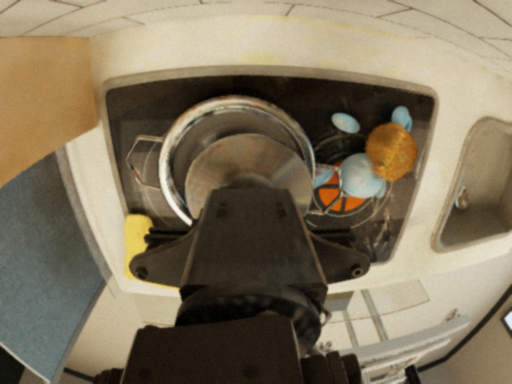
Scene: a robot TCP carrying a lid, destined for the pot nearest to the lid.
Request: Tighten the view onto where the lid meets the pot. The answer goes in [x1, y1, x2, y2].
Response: [120, 50, 400, 330]
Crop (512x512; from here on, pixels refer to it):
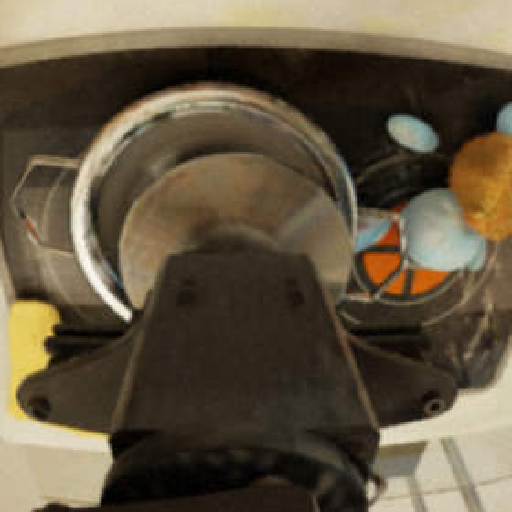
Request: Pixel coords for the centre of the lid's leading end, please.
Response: (235,268)
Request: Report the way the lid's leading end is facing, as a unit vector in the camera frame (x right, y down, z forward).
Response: [-0.03, -0.49, 0.87]
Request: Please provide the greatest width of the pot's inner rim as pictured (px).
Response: 251 px
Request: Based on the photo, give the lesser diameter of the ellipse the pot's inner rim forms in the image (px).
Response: 227 px
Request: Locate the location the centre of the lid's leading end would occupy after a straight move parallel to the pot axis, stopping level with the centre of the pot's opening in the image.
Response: (235,263)
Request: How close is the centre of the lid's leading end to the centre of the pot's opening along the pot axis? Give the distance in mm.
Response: 3.4 mm
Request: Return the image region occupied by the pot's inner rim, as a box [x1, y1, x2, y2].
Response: [87, 106, 337, 335]
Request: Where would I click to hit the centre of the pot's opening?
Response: (210,234)
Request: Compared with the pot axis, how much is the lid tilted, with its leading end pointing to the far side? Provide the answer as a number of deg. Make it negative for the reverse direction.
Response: -1
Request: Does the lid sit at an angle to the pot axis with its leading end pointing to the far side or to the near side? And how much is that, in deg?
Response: near side, 1 degree
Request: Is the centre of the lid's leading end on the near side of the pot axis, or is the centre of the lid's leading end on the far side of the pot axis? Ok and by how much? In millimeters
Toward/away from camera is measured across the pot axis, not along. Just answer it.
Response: far side, 11.0 mm
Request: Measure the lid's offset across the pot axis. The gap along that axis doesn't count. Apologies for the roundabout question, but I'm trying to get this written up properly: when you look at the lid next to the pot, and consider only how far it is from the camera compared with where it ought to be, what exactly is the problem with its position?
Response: It's too far from the camera
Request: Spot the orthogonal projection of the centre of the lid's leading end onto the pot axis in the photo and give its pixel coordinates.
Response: (209,238)
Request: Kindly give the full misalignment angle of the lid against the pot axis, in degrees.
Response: 1 degree
